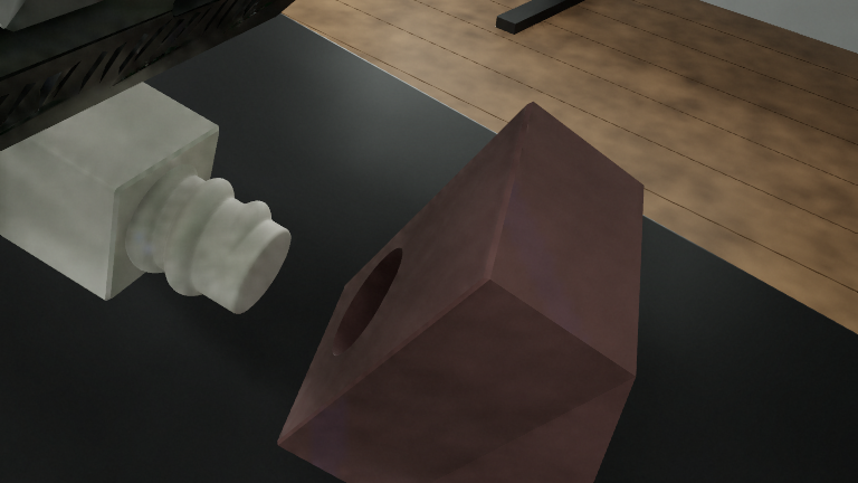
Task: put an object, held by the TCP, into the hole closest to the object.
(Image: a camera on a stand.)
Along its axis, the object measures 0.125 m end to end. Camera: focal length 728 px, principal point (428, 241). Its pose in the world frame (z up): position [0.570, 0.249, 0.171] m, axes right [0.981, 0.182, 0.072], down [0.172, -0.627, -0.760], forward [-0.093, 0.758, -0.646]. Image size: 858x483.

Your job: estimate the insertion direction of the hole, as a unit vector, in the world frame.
[0.86, 0.00, -0.51]
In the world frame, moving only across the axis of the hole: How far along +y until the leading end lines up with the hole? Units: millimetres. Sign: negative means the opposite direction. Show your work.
Move down in the image ≈ -6.3 mm, along [-0.35, -0.72, -0.59]
Move farther from the camera ≈ -5.4 mm, along [-0.37, 0.69, -0.62]
y: -6.3 × -0.72 + -5.4 × 0.69 = 0.8 mm
=> 0.8
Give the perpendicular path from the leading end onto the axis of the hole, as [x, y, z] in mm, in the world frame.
[4.2, 0.9, 7.1]
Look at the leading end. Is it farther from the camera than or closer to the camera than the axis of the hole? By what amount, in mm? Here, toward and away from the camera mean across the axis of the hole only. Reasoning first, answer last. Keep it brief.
Leading end at (264, 272), hole at (367, 300)
Gap along the axis ≈ 20.6 mm
Pushed straight in, it lands at (346, 323)
Its miss has a component of 5.6 px farther from the camera
Scale that way ≈ 1.04 px/mm
Offset = 5.6 / 1.04 = 5.4 mm
=> farther, 5.4 mm
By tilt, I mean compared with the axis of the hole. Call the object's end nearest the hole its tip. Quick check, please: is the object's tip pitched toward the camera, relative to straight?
Yes
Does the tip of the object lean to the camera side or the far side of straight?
It leans to the camera side, by 21°.
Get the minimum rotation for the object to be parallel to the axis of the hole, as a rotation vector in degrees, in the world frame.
[7, 16, 12]
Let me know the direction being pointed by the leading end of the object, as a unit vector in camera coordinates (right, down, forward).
[0.86, 0.50, -0.10]
